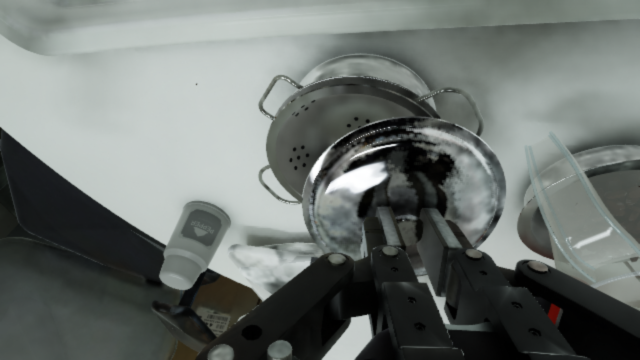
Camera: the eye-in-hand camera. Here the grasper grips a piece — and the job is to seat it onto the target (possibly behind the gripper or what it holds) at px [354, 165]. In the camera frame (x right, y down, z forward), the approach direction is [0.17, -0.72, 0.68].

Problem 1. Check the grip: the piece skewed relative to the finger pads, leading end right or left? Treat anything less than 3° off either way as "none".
none
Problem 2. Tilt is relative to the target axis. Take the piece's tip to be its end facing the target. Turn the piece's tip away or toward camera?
toward
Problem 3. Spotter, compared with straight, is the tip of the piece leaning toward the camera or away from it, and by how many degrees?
Away from the camera, 13.0°
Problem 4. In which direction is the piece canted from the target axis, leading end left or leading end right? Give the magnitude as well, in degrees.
7.5° left
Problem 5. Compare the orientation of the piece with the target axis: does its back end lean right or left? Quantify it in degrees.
7.5° right
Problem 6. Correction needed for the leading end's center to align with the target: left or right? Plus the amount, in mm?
25.8 mm left
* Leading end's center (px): (400, 207)
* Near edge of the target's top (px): (356, 83)
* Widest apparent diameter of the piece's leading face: 205 px
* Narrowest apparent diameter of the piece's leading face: 158 px
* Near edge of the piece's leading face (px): (410, 115)
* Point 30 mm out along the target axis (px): (347, 206)
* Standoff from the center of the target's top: 26.5 mm
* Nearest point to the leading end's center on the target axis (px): (348, 201)
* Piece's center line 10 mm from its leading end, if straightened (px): (400, 224)
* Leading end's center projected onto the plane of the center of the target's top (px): (401, 170)
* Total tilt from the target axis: 15.0°
